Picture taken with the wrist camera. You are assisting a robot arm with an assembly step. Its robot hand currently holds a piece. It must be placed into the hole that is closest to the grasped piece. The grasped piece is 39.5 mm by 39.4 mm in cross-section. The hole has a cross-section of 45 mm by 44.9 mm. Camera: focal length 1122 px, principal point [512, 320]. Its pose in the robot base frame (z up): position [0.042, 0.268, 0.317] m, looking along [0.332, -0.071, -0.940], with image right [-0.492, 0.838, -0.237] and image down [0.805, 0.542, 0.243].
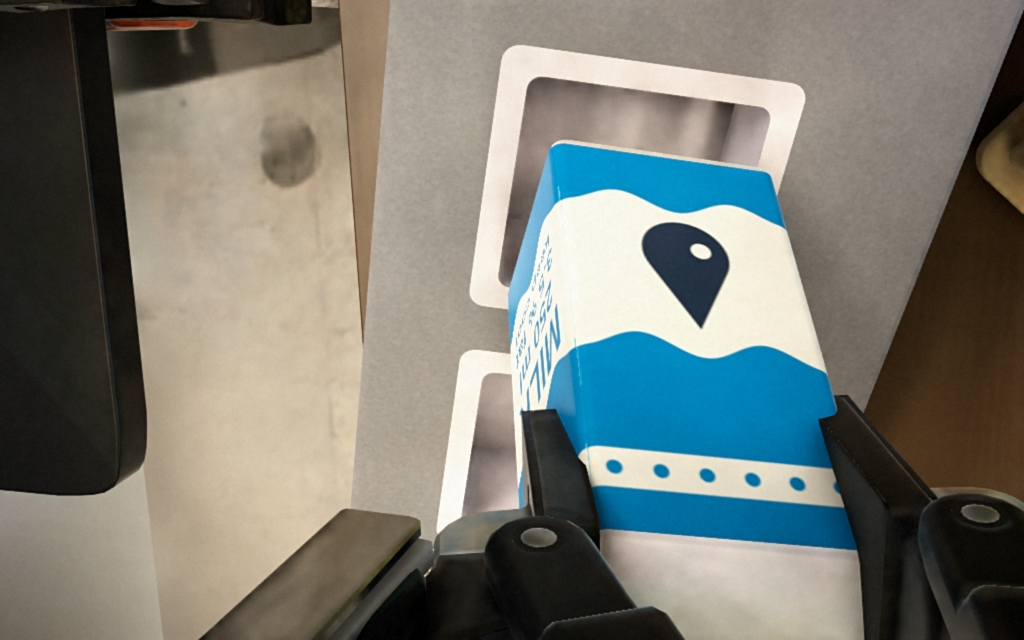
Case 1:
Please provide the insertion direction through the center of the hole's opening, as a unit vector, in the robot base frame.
[-0.18, -0.35, -0.92]

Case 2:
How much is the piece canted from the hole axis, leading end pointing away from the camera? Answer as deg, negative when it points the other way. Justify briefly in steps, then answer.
If it were straight, the piece would be seen about 29° from end-on
It's seen about 44° from end-on
Its rear end leans 44 - 29 = 15° away from the camera, so its leading end points toward the camera
So: -15

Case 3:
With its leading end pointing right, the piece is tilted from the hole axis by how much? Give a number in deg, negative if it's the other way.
0

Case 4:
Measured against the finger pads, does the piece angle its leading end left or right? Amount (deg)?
1° right

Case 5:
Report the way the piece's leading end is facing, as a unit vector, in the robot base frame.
[-0.36, -0.48, -0.80]

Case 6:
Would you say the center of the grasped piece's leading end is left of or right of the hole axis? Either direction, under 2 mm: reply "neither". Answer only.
neither

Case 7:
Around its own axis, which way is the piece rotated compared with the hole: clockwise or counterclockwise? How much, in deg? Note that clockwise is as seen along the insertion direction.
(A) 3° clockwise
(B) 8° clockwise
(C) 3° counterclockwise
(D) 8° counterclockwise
A

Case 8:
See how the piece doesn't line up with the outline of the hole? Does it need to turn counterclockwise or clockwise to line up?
counterclockwise

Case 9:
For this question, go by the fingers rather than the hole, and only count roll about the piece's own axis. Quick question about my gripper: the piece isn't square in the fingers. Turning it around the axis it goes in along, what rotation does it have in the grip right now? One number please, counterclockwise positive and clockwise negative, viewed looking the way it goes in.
-12°

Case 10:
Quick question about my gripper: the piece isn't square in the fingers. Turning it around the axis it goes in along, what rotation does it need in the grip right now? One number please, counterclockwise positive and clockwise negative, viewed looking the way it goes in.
12°

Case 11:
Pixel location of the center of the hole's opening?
[628, 202]

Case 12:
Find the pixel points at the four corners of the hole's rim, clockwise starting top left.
[528, 74], [775, 108], [716, 314], [496, 286]

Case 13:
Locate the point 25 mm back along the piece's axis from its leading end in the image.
[647, 333]

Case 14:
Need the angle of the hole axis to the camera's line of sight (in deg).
28

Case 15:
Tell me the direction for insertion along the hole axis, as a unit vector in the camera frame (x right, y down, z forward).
[0.02, -0.55, 0.83]

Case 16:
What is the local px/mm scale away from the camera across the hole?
4.7

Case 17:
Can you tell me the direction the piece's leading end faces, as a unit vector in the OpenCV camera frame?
[-0.04, -0.75, 0.66]

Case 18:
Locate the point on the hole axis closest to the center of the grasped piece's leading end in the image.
[632, 231]

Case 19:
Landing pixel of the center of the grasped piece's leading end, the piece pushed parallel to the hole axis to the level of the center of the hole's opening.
[627, 200]

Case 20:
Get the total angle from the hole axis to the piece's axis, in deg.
15
